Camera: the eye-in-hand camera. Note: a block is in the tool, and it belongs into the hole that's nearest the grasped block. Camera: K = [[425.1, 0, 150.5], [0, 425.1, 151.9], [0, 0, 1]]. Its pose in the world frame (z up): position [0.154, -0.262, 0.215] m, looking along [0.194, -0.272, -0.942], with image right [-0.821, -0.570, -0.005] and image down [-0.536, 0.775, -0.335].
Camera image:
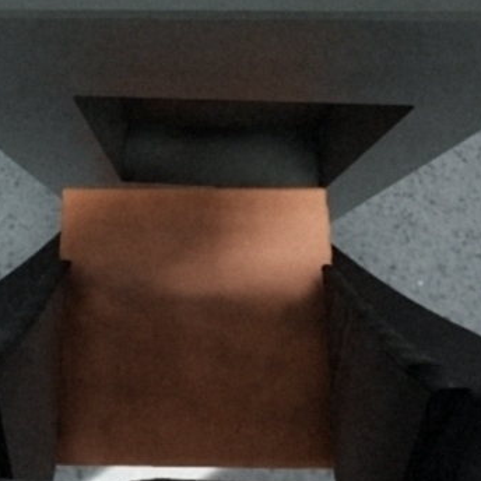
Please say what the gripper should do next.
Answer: Swing the block's tail end 4 deg to the left and 7 deg nearer to the camera, pivoting on its leading end. Turn it 4 deg anticlockwise, as seen from its tail end. Move the block 10.2 mm to the right and 21.4 mm nearer to the camera. Then guide it straight in.

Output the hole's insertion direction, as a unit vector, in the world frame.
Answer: [0.50, -0.86, 0.00]

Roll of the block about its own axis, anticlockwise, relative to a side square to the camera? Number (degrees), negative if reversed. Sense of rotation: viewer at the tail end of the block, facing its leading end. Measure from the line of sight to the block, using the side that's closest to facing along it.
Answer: -3

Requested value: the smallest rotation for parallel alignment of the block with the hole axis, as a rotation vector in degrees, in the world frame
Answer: [6, 3, -4]
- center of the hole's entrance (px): (225, 155)
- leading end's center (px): (186, 201)
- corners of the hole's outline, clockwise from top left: (71, 95), (417, 105), (321, 192), (121, 181)
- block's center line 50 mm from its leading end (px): (189, 381)
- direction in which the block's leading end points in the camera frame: [0.00, -0.97, 0.22]
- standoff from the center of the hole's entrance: 7.8 mm
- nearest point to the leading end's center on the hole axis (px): (224, 184)
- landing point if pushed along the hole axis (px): (187, 176)
